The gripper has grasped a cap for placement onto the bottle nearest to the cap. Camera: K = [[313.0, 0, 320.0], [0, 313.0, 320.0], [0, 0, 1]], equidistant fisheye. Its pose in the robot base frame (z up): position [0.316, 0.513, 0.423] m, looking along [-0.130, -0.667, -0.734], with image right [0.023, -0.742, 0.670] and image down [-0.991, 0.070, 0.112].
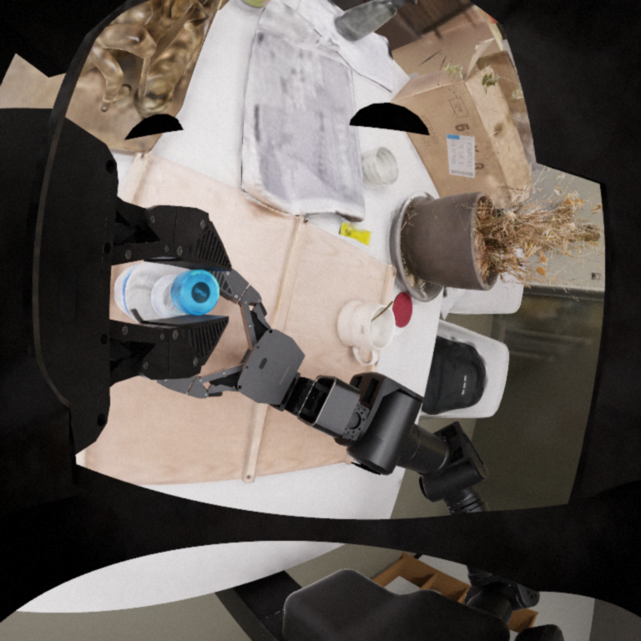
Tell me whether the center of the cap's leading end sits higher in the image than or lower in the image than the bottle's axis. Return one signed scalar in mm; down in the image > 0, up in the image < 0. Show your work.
Leading end at (190, 291), bottle at (178, 297)
Gap along the axis ≈ 3.9 mm
Pushed straight on, it lands at (188, 291)
Its miss has a component of 7.5 px up in the image
Scale that way ≈ 1.42 px/mm
Offset = 7.5 / 1.42 = 5.3 mm
Final answer: -5.3
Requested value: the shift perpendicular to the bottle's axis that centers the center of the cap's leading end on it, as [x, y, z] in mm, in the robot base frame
[-4.0, 8.1, 0.0]
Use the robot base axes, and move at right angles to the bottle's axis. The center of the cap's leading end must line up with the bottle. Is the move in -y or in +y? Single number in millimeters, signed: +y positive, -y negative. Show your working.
Move down in the image ≈ 5.3 mm, along [-0.99, 0.16, 0.00]
Move away from the camera ≈ -7.4 mm, along [-0.16, -0.99, 0.00]
y: 5.3 × 0.16 + -7.4 × -0.99 = 8.2 mm
Final answer: 8.2
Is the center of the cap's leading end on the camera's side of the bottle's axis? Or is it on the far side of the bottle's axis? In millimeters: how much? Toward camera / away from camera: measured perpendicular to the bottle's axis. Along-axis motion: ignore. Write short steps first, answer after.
Leading end at (190, 291), bottle at (178, 297)
Gap along the axis ≈ 3.9 mm
Pushed straight on, it lands at (188, 291)
Its miss has a component of 9.7 px away from the camera
Scale that way ≈ 1.31 px/mm
Offset = 9.7 / 1.31 = 7.4 mm
Final answer: Far side, 7.4 mm
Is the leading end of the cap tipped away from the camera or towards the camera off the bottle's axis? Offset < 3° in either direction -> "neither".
Towards
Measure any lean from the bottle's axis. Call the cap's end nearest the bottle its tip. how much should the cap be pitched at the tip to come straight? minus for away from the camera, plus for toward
-6°
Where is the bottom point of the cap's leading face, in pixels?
(187, 313)
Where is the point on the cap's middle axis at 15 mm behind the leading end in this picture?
(199, 292)
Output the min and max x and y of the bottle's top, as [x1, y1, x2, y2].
[161, 280, 194, 315]
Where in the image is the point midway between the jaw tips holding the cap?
(211, 292)
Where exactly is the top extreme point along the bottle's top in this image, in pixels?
(180, 280)
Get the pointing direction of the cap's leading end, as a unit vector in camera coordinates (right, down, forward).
[-0.74, -0.10, 0.66]
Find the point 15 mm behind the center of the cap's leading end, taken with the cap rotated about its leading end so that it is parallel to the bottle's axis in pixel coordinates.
(197, 292)
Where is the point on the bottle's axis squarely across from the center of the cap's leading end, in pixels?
(179, 298)
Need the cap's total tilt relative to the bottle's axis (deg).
6°
